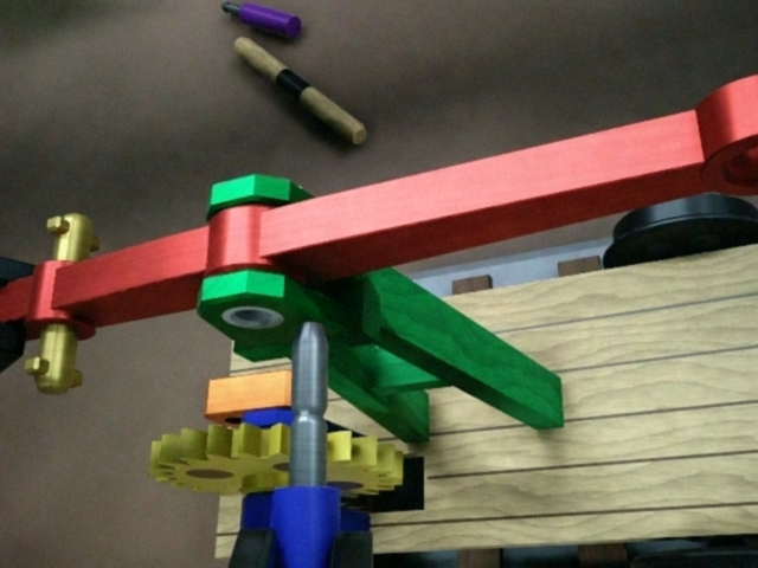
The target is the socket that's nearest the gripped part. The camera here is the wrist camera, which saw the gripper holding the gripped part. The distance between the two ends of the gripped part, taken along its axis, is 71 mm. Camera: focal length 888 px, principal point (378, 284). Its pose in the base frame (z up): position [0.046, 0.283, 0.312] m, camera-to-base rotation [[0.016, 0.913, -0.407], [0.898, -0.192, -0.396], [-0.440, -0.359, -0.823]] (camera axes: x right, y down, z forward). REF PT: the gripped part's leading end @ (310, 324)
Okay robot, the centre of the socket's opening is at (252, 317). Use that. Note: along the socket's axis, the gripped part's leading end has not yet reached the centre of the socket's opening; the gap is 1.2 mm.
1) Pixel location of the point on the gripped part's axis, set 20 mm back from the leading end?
(308, 427)
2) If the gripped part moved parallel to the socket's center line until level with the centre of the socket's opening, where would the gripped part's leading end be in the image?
(310, 319)
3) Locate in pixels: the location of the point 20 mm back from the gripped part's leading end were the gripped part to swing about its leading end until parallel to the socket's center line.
(306, 425)
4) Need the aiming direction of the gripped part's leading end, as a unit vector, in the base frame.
[-0.99, 0.06, 0.10]
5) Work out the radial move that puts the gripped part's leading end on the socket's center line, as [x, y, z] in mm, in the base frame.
[-0.2, -9.8, 5.7]
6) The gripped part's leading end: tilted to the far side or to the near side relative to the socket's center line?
Near side
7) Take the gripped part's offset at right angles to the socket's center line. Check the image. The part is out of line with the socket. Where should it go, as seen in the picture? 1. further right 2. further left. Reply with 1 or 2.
2
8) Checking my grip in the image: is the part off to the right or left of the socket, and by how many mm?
Right, 11 mm
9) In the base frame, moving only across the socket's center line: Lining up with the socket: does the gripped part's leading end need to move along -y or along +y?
-y
